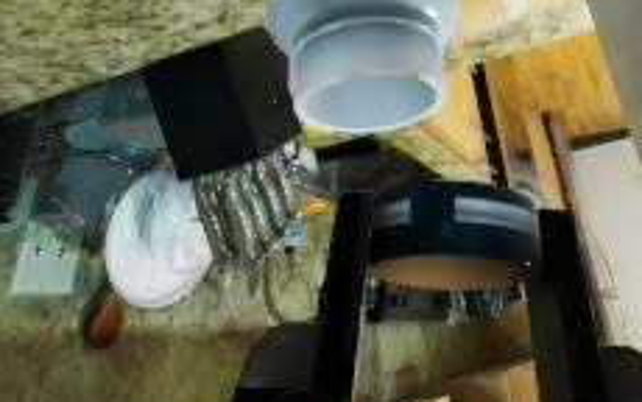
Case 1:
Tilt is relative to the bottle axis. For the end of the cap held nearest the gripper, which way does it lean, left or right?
left

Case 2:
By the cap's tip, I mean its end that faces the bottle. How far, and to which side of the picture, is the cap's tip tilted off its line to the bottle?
10° to the right

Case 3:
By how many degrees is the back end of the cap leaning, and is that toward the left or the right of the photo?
10°, toward the left.

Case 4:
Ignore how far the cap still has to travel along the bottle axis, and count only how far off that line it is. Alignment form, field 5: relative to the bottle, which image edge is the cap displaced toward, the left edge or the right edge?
Right edge

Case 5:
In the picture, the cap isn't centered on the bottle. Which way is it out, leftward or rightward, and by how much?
Rightward, 16 mm

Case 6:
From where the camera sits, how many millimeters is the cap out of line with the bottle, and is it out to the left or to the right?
16 mm, to the right

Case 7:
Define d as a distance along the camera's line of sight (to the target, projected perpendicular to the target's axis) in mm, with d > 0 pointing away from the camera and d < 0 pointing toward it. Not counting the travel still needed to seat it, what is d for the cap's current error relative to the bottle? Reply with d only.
9

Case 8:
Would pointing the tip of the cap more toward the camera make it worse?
No

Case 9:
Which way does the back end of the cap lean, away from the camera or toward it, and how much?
Toward the camera, 5 degrees.

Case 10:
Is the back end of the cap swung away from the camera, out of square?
No
